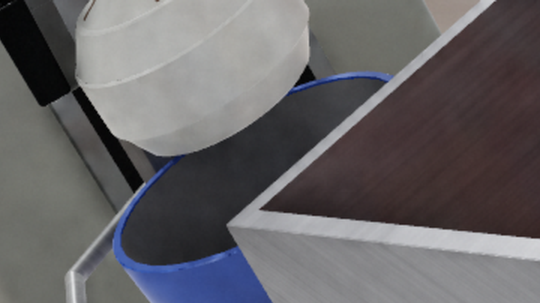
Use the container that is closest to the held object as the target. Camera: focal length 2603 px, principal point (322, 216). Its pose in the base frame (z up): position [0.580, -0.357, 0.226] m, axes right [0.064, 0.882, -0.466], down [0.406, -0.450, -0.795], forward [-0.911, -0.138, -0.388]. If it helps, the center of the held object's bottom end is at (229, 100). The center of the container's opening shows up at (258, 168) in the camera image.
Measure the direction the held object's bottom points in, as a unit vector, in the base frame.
[-0.01, 0.04, -1.00]

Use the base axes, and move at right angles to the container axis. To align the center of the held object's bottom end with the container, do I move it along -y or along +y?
-y

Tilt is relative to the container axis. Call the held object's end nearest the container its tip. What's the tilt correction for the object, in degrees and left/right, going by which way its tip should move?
2° left

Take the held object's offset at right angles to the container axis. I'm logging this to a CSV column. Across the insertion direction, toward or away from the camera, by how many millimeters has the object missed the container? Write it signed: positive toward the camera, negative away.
-2.0

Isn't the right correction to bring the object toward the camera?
Yes

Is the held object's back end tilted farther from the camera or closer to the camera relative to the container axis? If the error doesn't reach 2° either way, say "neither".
neither

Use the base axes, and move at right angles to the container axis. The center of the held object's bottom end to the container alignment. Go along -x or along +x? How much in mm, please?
+x, 2.3 mm

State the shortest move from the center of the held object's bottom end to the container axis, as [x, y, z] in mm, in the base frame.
[2.3, -1.5, 0.0]

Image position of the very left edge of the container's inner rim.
(121, 249)

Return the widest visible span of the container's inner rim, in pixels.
317 px

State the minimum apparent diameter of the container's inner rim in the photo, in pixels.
115 px

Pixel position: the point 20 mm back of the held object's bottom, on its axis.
(176, 18)

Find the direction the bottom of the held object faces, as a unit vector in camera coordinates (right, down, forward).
[0.50, 0.77, 0.39]

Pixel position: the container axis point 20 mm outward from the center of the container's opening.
(209, 84)

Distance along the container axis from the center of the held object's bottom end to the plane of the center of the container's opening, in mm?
14.4 mm

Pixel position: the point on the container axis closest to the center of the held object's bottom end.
(223, 108)

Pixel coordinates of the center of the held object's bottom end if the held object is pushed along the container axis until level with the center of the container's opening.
(264, 160)
